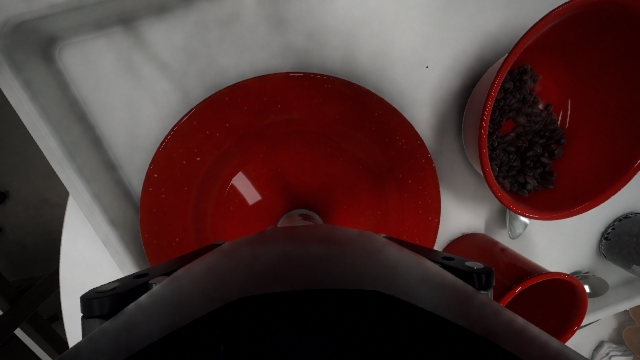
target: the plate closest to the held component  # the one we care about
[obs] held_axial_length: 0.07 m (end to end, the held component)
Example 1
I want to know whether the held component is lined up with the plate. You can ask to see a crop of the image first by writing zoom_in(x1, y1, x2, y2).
zoom_in(140, 20, 480, 360)
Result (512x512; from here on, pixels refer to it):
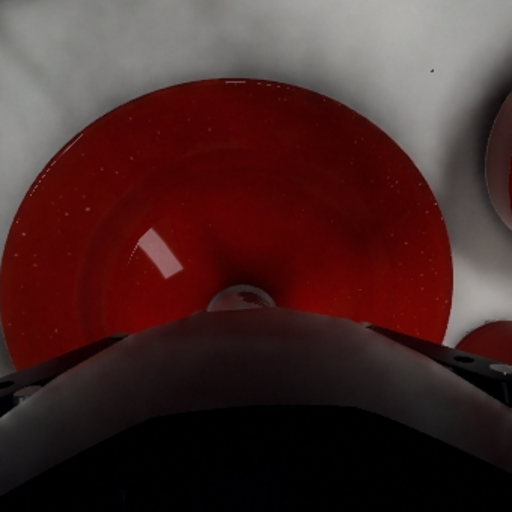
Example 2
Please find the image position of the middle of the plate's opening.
[245, 312]
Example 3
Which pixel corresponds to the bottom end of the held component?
[242, 322]
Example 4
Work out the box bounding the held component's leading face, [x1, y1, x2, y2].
[204, 284, 279, 359]
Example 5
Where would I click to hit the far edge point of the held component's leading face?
[246, 359]
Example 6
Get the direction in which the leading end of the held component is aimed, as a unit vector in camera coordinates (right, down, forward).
[-0.10, 0.00, 1.00]
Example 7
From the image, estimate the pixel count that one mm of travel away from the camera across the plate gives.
1.5
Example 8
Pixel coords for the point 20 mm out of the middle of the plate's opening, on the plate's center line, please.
[247, 328]
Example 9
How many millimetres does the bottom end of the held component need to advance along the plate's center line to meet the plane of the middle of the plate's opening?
5.9 mm
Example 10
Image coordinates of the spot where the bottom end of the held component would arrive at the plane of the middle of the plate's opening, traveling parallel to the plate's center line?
[241, 317]
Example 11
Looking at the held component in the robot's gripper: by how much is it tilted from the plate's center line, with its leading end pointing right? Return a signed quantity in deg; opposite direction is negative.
1
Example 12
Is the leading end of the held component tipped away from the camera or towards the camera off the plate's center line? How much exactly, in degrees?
away, 15 deg
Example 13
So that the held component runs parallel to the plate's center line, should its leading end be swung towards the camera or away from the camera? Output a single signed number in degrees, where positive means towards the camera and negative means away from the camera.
15
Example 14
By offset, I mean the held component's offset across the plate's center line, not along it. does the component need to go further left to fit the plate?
no
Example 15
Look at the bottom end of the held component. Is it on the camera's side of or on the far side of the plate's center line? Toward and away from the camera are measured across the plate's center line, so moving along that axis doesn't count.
far side
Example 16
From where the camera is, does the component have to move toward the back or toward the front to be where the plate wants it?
front
